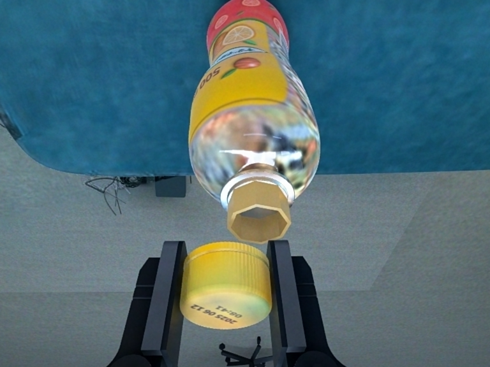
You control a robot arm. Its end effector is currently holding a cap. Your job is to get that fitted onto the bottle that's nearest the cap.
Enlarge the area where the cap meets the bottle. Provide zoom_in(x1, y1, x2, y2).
zoom_in(160, 120, 390, 350)
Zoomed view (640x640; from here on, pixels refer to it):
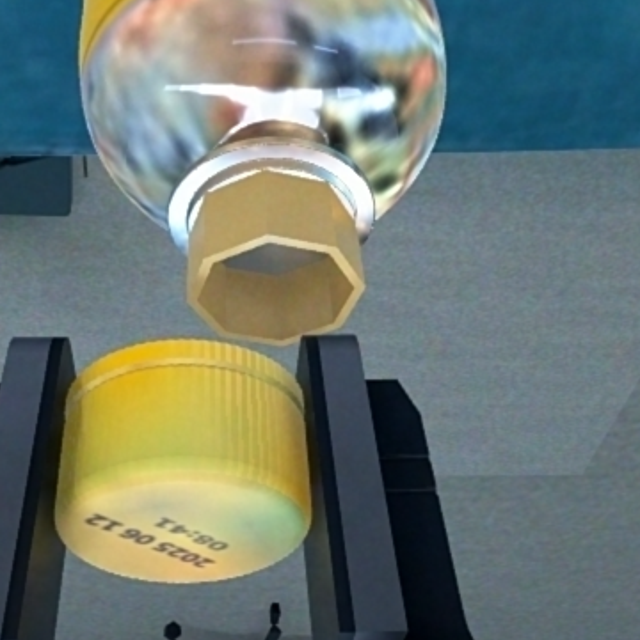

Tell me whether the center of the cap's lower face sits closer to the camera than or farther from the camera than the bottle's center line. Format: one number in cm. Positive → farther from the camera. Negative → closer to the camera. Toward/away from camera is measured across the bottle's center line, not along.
0.2

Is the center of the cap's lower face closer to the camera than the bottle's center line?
No

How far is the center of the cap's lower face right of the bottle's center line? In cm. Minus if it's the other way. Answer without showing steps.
-1.2

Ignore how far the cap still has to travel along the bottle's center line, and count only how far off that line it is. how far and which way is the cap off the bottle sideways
12 mm left
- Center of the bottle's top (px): [275, 294]
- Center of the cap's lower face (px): [186, 408]
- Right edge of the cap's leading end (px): [304, 405]
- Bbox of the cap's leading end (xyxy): [66, 337, 303, 466]
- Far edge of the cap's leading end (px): [190, 466]
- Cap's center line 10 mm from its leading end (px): [184, 480]
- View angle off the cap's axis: 58.5 deg
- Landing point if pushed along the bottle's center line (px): [189, 304]
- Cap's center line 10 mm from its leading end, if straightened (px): [183, 480]
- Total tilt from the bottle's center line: 0.7 deg
